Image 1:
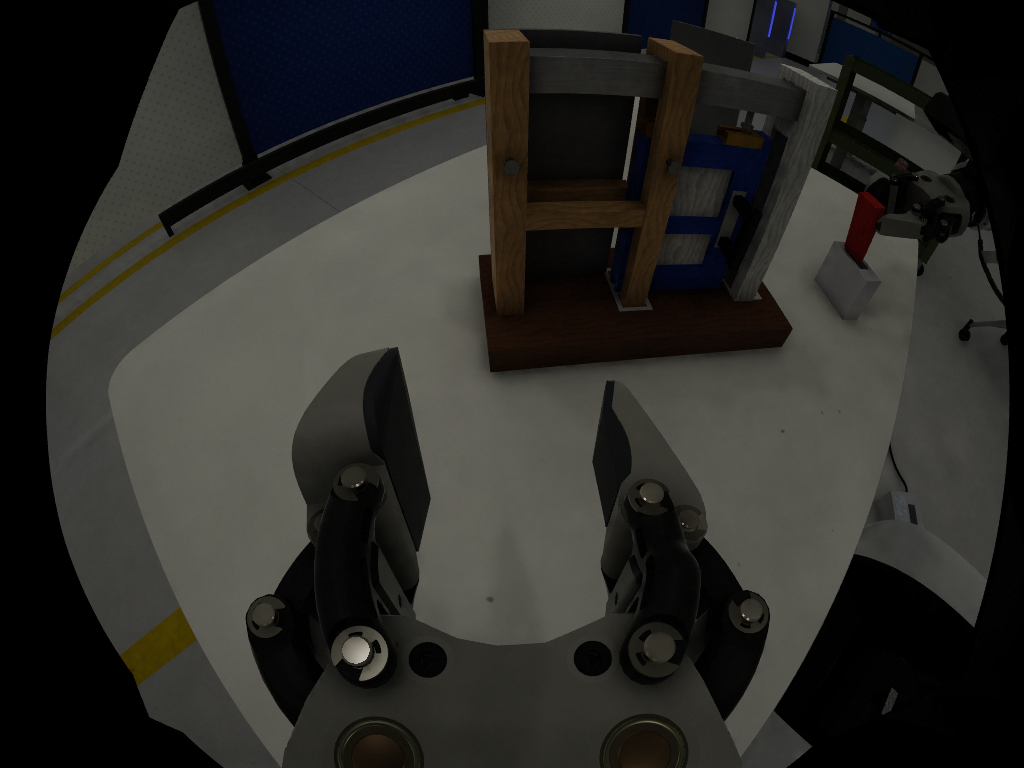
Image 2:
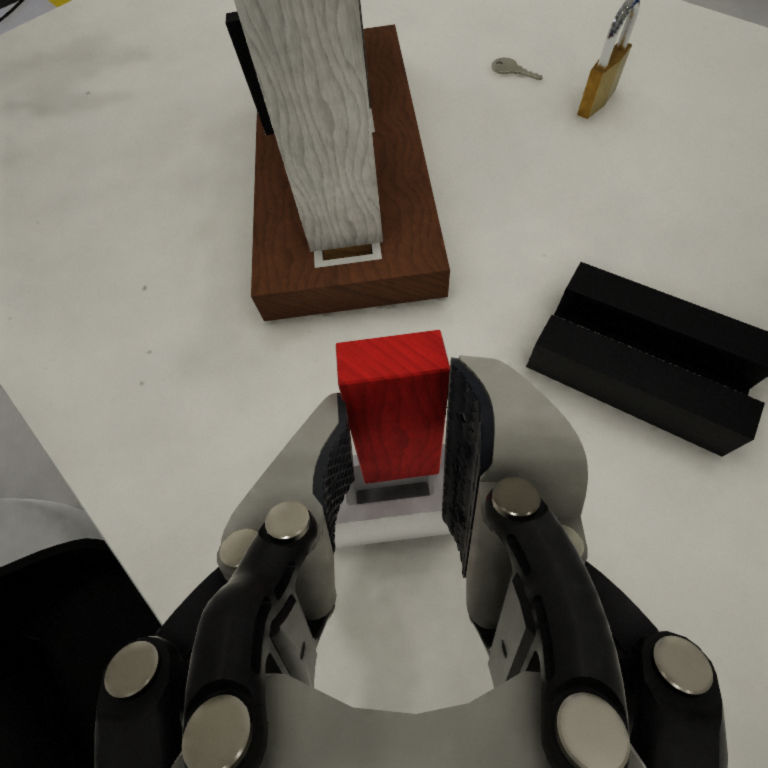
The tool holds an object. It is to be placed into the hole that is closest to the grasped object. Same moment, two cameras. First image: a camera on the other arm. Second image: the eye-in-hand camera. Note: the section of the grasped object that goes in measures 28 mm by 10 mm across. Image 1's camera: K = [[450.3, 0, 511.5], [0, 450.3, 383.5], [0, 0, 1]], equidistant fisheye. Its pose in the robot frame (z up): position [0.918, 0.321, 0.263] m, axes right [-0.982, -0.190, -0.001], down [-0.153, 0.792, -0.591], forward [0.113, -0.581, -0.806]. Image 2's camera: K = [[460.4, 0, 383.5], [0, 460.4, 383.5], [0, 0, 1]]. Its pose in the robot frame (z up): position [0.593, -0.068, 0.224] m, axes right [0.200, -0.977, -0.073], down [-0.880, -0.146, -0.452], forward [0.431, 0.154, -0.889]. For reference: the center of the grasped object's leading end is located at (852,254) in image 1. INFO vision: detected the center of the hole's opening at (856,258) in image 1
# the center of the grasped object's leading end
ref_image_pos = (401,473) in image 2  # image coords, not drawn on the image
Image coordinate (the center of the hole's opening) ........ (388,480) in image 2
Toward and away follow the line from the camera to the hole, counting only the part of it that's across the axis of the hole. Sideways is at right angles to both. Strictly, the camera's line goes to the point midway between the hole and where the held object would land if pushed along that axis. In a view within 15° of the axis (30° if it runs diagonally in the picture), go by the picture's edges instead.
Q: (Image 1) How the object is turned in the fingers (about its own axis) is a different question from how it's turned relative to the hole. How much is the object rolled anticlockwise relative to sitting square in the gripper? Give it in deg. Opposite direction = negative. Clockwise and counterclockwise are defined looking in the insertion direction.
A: 6
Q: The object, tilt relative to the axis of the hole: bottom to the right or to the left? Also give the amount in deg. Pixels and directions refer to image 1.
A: Right, 7 degrees
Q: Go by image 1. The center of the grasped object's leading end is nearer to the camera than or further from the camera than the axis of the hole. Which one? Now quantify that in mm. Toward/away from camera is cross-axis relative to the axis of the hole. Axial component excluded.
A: Further, 1.3 mm
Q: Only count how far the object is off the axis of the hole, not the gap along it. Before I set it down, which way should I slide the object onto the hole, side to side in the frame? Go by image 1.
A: Right
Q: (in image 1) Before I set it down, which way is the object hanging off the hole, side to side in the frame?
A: Left
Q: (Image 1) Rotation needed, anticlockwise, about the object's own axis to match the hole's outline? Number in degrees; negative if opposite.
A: -1
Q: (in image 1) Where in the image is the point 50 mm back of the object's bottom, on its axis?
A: (867,215)
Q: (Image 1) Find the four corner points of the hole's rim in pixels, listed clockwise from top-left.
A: (843,248), (851,248), (869,269), (860,269)
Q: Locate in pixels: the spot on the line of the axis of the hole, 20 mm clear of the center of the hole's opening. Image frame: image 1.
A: (864,243)
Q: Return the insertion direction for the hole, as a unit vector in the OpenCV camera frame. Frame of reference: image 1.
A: [0.00, 0.59, 0.81]
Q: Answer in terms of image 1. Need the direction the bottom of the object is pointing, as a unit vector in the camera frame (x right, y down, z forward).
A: [0.17, 0.58, 0.79]
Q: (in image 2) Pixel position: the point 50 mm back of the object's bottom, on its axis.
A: (394,395)
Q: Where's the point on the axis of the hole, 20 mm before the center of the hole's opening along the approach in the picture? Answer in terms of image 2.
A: (384,464)
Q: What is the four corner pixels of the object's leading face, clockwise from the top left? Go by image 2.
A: (363,471), (437,462), (439,474), (364,485)
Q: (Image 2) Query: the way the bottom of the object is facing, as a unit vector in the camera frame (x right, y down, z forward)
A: [0.07, 0.60, 0.80]
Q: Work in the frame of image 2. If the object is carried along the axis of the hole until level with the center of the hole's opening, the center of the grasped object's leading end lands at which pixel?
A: (401,474)
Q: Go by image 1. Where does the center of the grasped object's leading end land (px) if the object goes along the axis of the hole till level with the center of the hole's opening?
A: (852,255)
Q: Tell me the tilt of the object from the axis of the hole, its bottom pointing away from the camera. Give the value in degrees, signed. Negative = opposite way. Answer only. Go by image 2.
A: -9
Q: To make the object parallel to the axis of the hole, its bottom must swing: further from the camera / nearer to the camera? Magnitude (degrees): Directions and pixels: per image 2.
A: Further, 9 degrees
